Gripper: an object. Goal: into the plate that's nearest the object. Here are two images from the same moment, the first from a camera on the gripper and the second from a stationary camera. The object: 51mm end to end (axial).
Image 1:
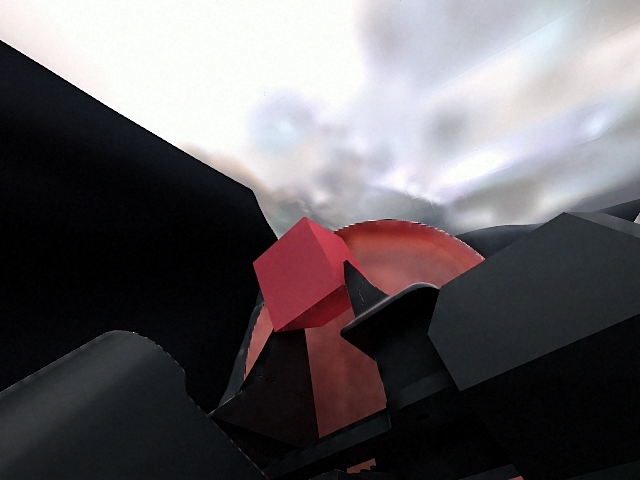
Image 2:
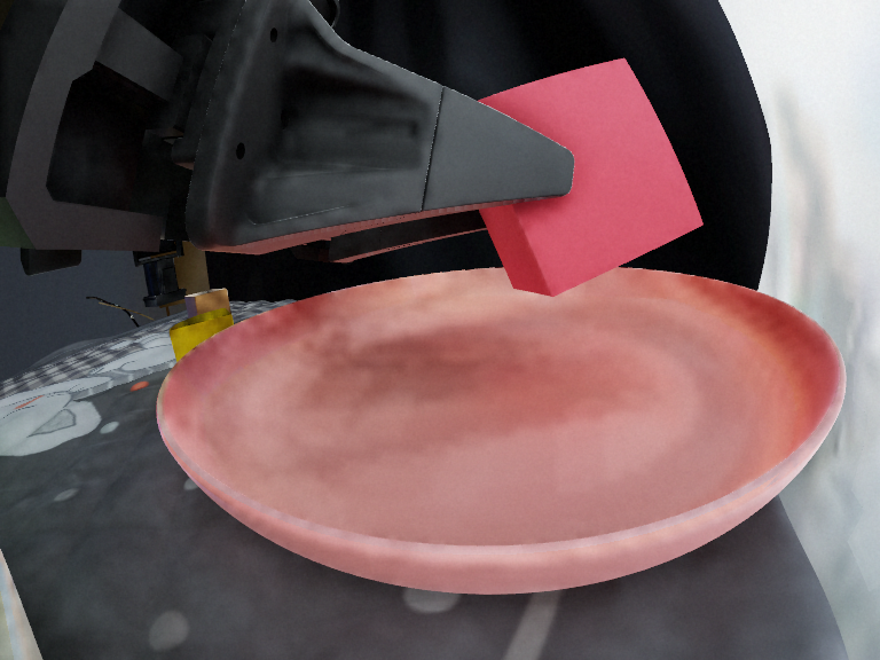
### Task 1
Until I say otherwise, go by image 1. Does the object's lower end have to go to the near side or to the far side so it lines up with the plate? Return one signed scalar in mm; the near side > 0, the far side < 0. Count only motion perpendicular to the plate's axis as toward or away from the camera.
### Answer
+24.1
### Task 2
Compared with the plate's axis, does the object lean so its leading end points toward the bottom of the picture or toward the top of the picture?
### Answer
up
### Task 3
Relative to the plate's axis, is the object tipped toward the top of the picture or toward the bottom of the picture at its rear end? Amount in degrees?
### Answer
15.3° down
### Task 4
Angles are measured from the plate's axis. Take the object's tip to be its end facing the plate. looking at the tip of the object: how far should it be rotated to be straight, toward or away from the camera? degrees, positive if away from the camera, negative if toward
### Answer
-13.9°
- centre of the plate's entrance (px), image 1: (344, 328)
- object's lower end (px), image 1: (332, 280)
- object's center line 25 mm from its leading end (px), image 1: (314, 277)
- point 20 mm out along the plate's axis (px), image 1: (330, 318)
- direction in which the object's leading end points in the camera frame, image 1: [0.53, 0.25, 0.81]
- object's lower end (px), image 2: (599, 260)
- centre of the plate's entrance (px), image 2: (497, 304)
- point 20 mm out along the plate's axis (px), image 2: (492, 241)
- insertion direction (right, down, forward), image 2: [0.10, 0.96, 0.26]
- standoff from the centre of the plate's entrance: 12.7 mm
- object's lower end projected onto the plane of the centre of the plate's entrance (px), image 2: (599, 300)
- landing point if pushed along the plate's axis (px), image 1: (340, 287)
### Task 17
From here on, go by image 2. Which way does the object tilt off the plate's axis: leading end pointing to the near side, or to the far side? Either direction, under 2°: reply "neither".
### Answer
neither
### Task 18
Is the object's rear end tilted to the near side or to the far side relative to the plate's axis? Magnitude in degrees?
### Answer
1.1° to the far side
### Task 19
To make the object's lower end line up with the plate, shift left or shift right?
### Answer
left
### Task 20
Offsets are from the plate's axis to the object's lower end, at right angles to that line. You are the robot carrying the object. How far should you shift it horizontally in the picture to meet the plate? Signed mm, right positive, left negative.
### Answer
-32.7 mm
